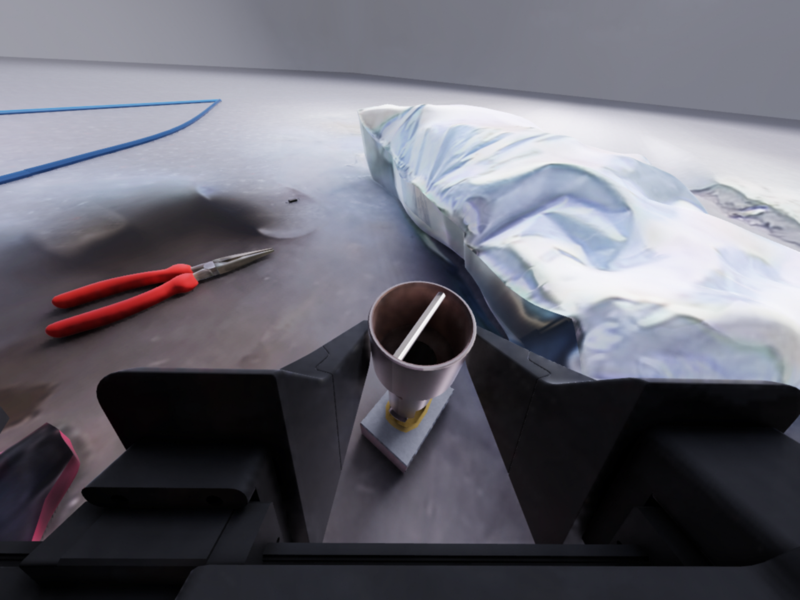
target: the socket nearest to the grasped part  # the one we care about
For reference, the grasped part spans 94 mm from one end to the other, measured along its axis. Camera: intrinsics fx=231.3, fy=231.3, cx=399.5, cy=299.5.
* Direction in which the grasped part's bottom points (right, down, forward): [-0.03, 0.65, 0.76]
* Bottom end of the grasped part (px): (408, 397)
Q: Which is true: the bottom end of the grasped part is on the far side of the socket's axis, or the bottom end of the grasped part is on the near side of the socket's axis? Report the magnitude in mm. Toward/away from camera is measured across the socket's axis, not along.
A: Far side, 0.7 mm
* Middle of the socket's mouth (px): (410, 400)
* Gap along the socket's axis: 3.8 mm
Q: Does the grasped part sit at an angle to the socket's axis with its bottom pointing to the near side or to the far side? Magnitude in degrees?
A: Far side, 5°
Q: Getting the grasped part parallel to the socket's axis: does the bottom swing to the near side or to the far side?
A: Near side
